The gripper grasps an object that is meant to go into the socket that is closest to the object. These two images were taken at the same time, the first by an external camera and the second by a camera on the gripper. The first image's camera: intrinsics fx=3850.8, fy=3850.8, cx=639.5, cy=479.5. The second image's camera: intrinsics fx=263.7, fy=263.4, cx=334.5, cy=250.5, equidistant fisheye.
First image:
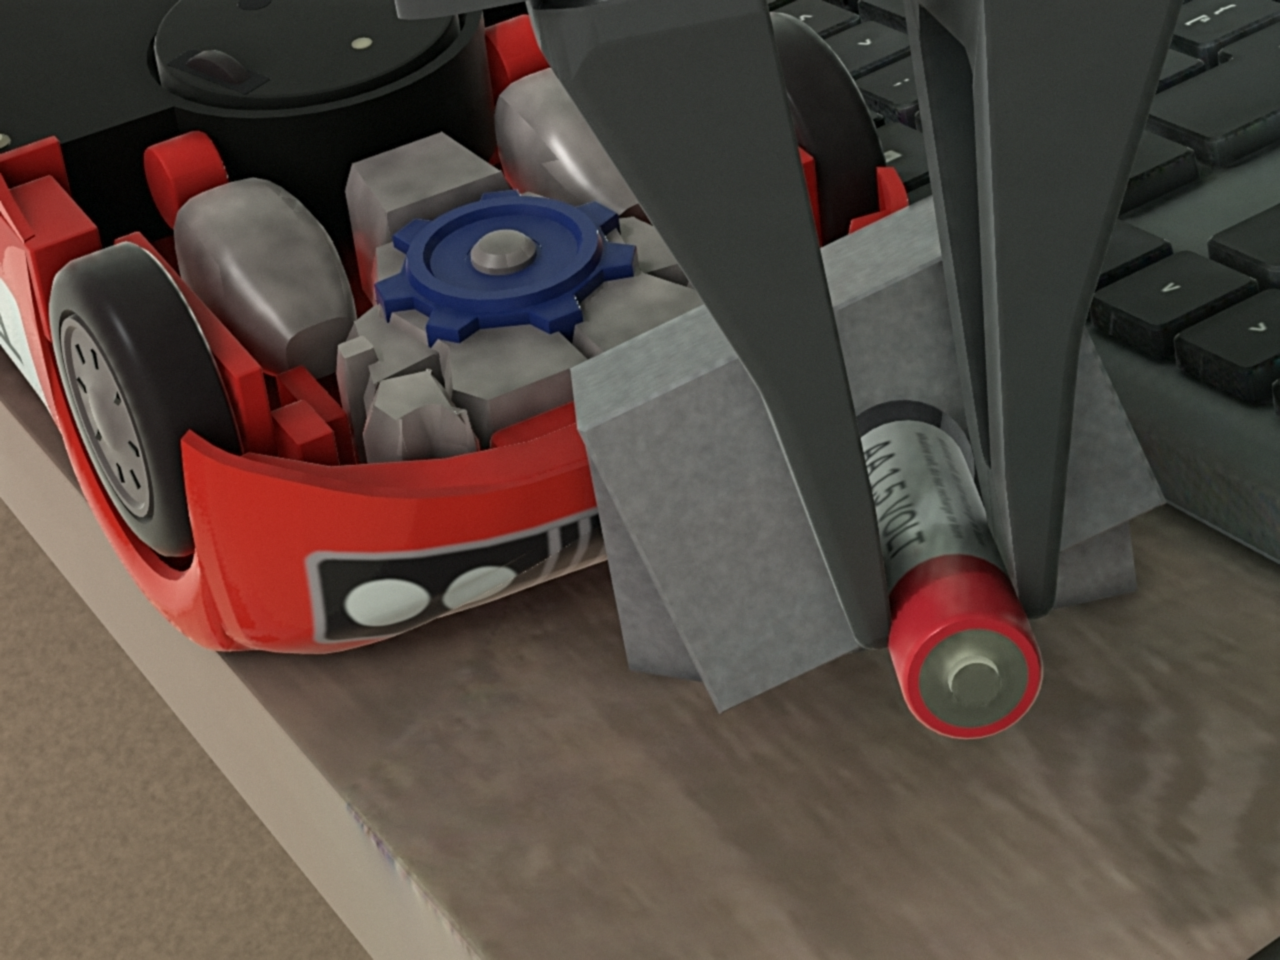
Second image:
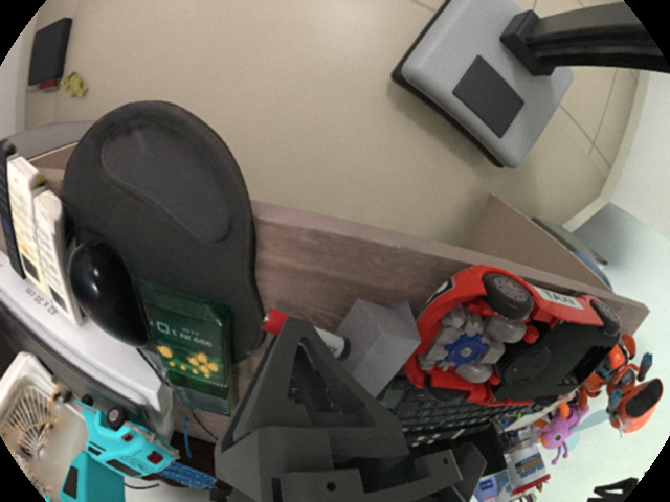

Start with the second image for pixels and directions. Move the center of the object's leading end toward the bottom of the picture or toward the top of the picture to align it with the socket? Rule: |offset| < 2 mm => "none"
none
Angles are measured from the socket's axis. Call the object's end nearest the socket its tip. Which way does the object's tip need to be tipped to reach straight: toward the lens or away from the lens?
Away from the lens, by 7°.
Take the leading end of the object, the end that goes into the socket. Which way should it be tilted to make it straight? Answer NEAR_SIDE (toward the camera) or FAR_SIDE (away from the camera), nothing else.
FAR_SIDE
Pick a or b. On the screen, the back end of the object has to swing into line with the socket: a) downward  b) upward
a
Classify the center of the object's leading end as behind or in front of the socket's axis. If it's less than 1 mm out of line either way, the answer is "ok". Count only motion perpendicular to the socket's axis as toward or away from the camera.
ok
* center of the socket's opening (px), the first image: (901, 471)
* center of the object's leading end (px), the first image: (902, 477)
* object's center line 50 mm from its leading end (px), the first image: (975, 684)
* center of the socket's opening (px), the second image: (342, 349)
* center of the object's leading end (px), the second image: (338, 348)
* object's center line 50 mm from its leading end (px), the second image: (264, 317)
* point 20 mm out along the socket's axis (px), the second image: (315, 343)
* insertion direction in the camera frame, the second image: [0.81, 0.36, 0.46]
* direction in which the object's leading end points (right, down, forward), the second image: [0.83, 0.47, 0.30]
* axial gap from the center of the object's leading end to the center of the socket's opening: 3.5 mm
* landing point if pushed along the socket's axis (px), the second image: (343, 349)
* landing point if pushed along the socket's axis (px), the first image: (899, 469)
